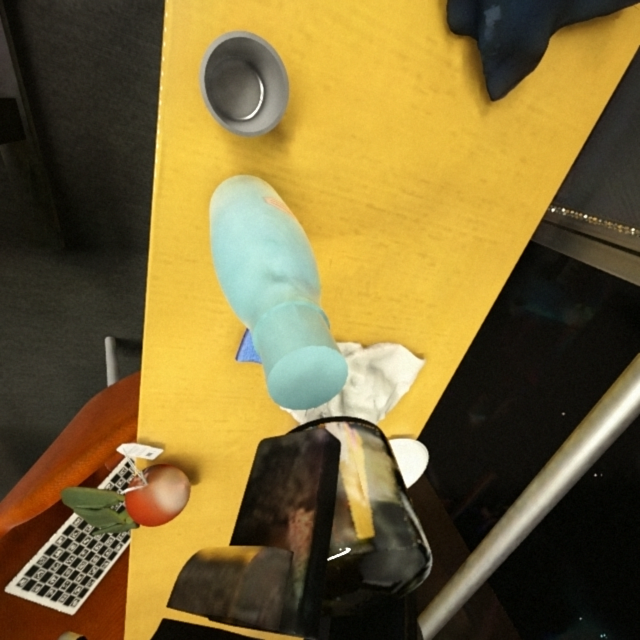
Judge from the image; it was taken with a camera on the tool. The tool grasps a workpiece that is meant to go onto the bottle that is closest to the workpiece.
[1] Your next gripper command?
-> Swing the workpiece's tail end 7.4 deg right and 2.1 deg closer to the camera, pivoting on its leading end. Move the workpiece 2.3 mm right. Then slide it straight on.
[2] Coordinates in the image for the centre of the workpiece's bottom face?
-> [328, 455]
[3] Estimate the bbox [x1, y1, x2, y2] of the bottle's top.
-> [266, 345, 348, 411]
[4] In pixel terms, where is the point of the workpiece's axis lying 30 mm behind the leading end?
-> [351, 570]
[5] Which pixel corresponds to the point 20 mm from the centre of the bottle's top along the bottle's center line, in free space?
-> [323, 419]
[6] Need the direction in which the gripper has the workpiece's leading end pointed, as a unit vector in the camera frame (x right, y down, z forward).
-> [-0.15, -0.58, 0.80]
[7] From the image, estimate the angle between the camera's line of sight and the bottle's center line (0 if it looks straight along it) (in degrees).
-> 43.4 deg
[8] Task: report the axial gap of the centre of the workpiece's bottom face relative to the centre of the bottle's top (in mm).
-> 33.8 mm
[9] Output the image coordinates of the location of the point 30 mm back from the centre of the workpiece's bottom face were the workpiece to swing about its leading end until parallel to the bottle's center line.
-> [366, 563]
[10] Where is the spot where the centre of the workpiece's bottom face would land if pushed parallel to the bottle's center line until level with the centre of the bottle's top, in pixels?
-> [303, 382]
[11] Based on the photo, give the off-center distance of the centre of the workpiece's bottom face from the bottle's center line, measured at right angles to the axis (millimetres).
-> 2.4 mm
